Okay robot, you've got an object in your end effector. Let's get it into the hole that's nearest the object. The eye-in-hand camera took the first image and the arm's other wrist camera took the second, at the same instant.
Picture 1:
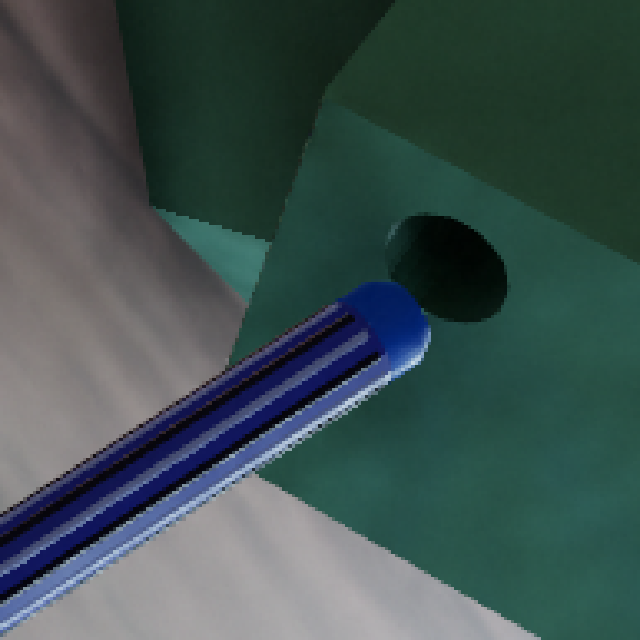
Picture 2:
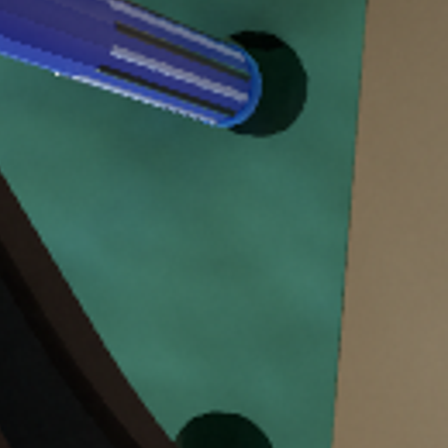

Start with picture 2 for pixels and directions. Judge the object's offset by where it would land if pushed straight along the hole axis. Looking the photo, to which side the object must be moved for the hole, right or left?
Right
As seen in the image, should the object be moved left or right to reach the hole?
Right
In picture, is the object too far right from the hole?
No
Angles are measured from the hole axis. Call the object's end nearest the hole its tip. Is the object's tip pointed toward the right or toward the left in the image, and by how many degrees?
Toward the right, 18.1°
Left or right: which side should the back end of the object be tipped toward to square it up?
Right
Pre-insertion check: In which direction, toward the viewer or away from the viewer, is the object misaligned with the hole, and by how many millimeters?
Toward the viewer, 0.7 mm
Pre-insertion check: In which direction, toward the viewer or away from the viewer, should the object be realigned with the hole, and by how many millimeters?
Away from the viewer, 0.7 mm
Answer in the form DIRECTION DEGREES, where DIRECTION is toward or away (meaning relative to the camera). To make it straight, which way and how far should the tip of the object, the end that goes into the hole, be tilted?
toward 24.7
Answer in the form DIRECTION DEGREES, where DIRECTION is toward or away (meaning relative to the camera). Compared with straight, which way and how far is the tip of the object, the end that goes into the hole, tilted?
away 24.7
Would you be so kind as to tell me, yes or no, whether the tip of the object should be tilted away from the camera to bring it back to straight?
No
